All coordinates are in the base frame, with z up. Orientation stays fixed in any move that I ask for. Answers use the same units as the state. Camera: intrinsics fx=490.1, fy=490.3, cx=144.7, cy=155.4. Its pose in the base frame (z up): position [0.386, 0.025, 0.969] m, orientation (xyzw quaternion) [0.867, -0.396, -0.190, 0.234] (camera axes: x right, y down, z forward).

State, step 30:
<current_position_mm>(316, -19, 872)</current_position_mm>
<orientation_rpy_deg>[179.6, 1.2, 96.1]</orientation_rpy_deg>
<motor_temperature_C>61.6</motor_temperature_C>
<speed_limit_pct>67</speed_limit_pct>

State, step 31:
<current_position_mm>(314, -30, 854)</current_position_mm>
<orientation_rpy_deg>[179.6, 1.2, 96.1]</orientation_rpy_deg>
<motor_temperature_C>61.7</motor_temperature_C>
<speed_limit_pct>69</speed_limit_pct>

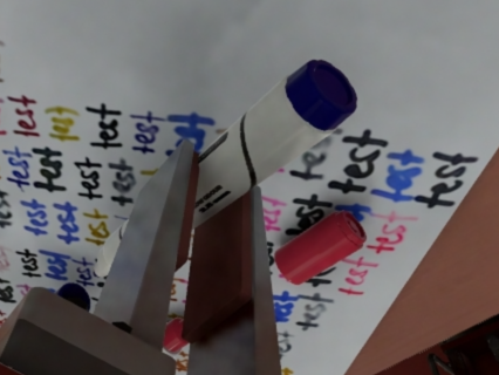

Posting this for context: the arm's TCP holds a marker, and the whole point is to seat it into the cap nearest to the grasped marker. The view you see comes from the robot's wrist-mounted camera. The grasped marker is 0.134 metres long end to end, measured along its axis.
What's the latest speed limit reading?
69%
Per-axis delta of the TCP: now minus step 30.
(-2, -11, -18)
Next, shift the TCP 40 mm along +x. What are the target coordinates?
(354, -30, 854)
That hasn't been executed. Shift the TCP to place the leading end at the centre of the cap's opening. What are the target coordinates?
(298, -32, 857)
